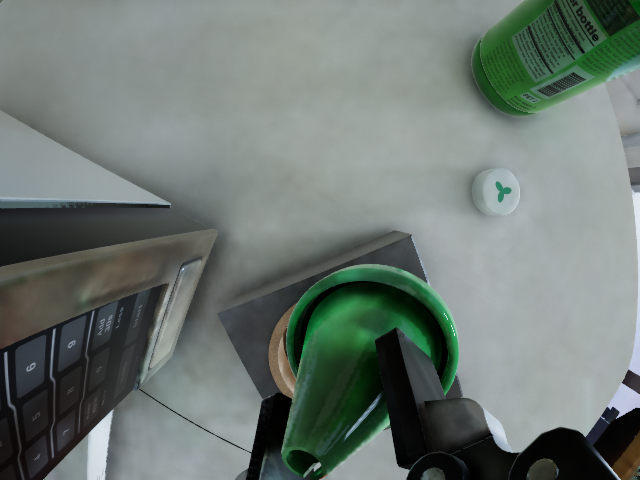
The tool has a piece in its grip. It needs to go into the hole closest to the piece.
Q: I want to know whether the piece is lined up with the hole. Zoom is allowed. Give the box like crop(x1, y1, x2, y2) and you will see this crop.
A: crop(220, 90, 610, 480)
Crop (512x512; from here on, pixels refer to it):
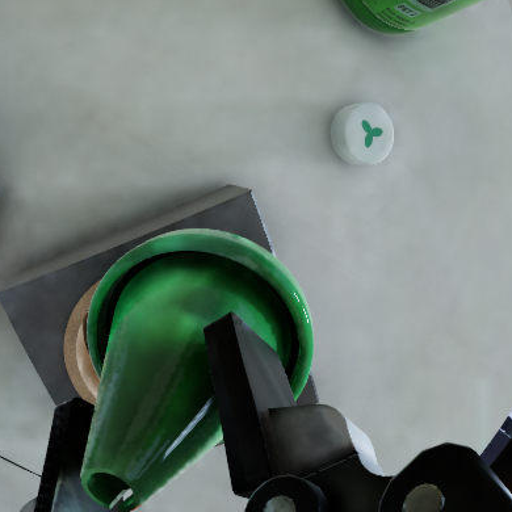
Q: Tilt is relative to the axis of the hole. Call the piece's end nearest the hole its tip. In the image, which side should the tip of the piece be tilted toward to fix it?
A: Left
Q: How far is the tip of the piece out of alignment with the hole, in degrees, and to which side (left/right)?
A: 21 degrees, right
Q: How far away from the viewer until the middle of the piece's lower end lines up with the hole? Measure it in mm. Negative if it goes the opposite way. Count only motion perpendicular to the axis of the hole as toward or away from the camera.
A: 20.1
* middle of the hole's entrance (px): (162,353)
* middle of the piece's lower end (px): (200,337)
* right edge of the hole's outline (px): (246,331)
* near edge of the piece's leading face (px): (177,230)
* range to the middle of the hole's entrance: 17.3 cm
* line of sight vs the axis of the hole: 27°
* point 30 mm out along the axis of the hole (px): (168,391)
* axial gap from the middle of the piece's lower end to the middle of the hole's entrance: 35.3 mm
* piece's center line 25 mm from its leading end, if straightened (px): (214,376)
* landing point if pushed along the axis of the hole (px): (186,301)
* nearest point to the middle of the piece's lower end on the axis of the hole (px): (169,399)
